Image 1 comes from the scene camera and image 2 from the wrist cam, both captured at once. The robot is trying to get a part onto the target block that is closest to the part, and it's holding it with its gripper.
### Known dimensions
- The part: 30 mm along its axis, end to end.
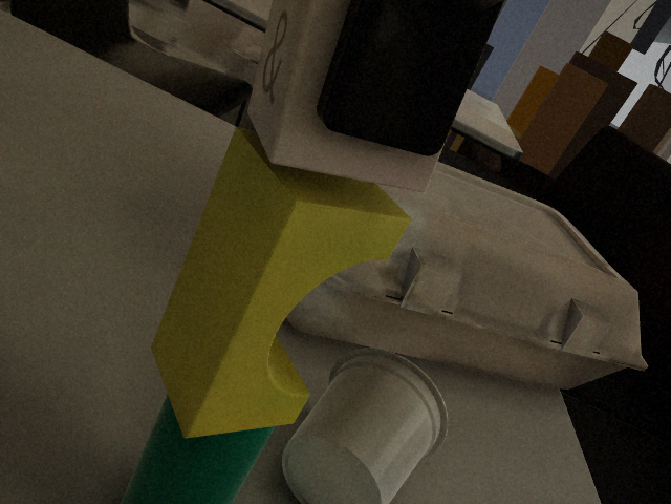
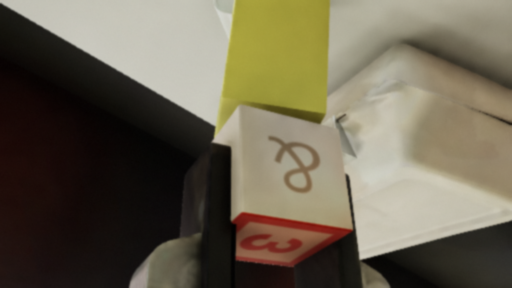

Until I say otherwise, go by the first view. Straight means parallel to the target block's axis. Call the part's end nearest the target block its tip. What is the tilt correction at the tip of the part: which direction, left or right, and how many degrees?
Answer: Left, 9°
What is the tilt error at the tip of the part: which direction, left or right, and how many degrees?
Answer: Right, 9°
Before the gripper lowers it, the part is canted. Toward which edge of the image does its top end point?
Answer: Left
